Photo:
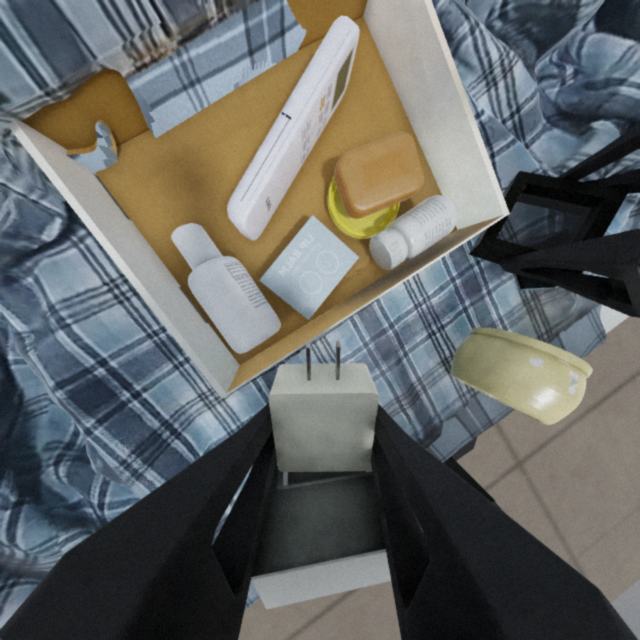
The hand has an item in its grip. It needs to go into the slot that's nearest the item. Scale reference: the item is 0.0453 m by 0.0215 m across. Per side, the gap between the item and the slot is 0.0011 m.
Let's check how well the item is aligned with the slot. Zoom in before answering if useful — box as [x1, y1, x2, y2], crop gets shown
[210, 300, 440, 530]
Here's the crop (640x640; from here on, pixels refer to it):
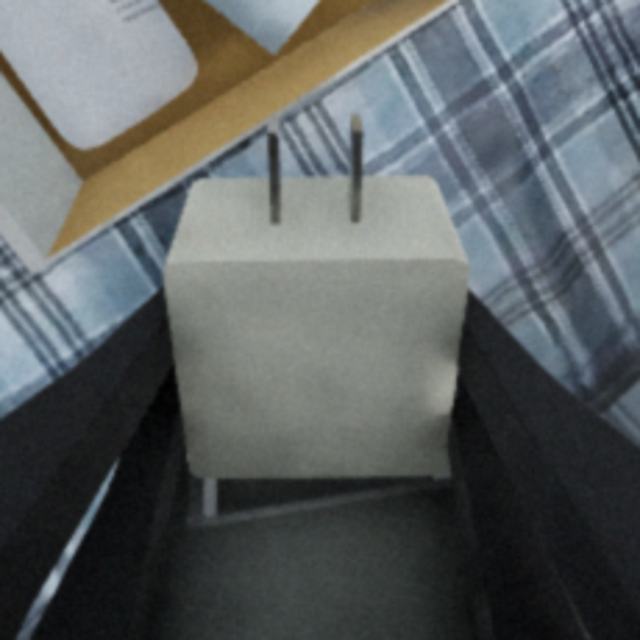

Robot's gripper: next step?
Swing the item's rear end 4° nearer to the camera, pivoting on its leading end. Roll it 7° anticlockwise, as seen from its rear end. Move the item 2 mm to the right. Then guide it straight in.

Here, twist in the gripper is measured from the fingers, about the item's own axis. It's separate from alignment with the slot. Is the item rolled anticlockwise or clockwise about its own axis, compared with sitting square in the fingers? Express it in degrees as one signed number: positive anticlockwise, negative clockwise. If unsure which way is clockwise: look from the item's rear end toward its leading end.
3

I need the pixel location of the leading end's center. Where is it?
(315, 419)

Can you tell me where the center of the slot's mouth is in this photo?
(326, 426)

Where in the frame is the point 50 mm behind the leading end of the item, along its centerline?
(315, 208)

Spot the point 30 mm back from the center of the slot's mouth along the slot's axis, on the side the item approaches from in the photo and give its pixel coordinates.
(326, 323)

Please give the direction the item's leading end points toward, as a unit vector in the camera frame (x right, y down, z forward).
[0.01, 0.93, 0.36]

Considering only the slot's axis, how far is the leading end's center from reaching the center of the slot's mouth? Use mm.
3 mm

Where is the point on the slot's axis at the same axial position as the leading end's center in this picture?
(326, 417)

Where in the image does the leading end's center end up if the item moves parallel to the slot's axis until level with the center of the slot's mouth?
(316, 428)
